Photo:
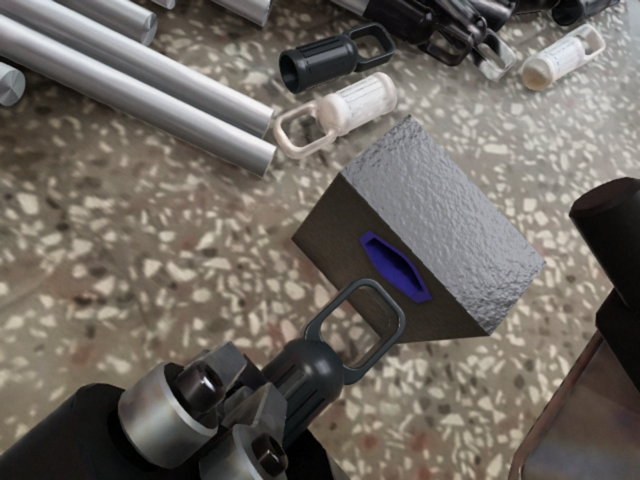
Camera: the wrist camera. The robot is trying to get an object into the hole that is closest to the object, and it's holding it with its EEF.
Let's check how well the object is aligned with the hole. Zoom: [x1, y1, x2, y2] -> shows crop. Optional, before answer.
[160, 140, 490, 470]
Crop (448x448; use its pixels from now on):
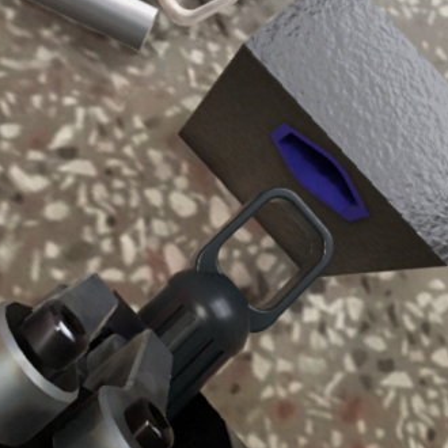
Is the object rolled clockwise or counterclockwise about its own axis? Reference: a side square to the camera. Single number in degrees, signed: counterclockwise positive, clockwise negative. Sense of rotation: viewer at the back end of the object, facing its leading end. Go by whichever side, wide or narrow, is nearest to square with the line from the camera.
-11
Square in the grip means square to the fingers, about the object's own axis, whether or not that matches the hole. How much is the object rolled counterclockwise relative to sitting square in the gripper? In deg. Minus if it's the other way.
5
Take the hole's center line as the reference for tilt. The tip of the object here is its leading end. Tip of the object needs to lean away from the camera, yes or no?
Yes
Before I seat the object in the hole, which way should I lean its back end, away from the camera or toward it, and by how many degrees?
Toward the camera, by 4 degrees.
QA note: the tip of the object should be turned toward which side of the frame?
Left
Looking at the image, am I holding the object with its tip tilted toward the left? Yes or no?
No
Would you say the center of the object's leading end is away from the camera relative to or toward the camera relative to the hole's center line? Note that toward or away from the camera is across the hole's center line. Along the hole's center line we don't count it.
toward
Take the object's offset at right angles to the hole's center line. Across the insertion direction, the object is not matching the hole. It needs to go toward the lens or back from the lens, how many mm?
Back from the lens, 10.6 mm.
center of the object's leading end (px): (307, 213)
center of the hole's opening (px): (317, 173)
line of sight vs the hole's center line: 64°
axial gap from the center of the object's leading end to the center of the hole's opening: 17.0 mm
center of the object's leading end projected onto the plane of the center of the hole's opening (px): (342, 175)
